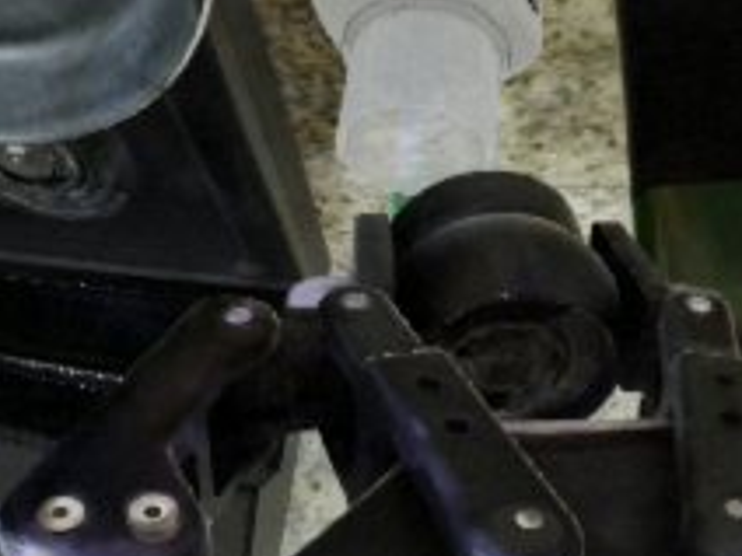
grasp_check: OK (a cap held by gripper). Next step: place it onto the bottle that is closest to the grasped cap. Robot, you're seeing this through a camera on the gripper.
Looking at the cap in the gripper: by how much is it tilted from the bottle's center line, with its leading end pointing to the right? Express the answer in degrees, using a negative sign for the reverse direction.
-9
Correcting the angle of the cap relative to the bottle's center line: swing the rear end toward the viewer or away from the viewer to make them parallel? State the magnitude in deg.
away, 23°
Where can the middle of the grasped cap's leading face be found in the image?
(481, 254)
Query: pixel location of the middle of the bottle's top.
(414, 153)
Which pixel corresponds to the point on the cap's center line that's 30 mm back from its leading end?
(500, 349)
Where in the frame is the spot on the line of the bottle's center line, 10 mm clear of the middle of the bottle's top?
(410, 186)
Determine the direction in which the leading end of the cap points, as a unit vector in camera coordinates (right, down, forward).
[0.01, -0.54, 0.84]
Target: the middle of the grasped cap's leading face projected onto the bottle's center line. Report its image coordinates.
(402, 254)
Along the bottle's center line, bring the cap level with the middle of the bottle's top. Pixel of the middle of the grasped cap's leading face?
(486, 151)
